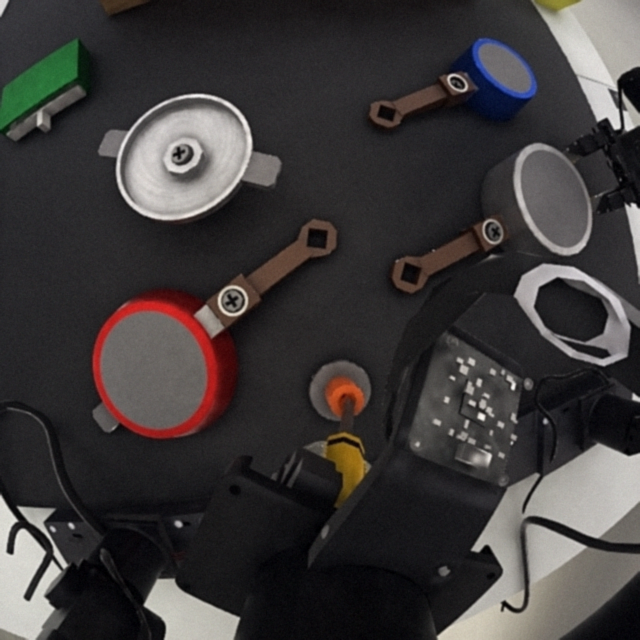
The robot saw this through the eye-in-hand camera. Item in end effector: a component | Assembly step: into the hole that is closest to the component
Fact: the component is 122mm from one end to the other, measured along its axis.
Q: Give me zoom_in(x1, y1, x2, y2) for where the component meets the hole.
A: zoom_in(310, 350, 410, 450)
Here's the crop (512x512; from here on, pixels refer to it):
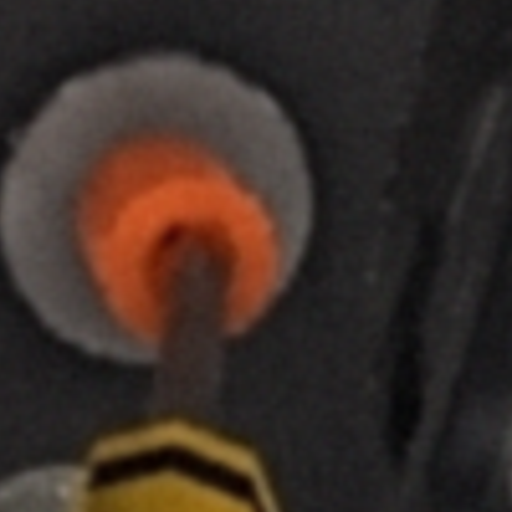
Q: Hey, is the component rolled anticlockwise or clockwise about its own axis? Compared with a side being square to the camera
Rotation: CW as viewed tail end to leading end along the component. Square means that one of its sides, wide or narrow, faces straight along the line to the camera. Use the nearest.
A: clockwise
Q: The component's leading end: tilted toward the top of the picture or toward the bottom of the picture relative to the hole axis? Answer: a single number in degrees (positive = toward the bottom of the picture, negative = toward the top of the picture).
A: -11
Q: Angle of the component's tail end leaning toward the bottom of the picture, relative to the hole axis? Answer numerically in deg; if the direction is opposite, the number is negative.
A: +11
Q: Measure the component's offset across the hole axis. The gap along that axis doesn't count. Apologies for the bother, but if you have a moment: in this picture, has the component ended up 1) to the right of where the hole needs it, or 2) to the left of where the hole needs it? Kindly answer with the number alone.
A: 1
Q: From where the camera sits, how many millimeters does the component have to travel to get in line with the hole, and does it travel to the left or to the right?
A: 1.5 mm, to the left
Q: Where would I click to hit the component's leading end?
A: (201, 265)
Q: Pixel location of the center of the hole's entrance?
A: (189, 263)
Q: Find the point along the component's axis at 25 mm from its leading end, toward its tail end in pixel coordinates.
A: (191, 345)
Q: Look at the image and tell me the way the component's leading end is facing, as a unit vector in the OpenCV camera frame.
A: [0.14, -0.23, 0.96]
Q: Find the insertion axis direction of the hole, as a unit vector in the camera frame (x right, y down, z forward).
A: [-0.10, -0.04, 0.99]
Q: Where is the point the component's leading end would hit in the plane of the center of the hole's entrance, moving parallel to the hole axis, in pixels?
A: (199, 261)
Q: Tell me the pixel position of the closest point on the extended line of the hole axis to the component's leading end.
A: (192, 266)
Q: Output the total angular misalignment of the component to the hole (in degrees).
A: 18°
